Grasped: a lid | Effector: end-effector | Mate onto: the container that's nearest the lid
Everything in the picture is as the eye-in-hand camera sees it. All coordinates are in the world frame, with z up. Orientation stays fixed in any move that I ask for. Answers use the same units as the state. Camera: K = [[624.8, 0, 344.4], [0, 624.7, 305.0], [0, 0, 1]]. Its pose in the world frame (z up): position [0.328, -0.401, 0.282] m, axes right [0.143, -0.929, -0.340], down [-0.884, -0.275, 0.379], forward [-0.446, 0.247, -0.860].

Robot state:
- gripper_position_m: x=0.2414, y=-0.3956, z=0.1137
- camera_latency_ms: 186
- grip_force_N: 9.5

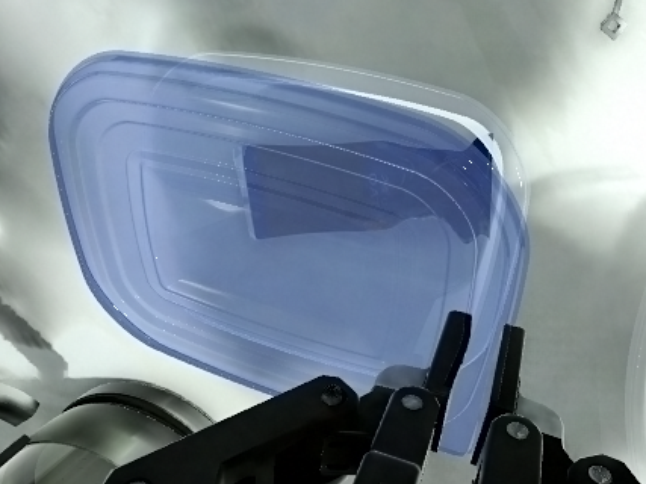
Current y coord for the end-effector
-0.3956

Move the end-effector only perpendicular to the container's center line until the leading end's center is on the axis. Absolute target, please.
x=0.2414, y=-0.3944, z=0.1137
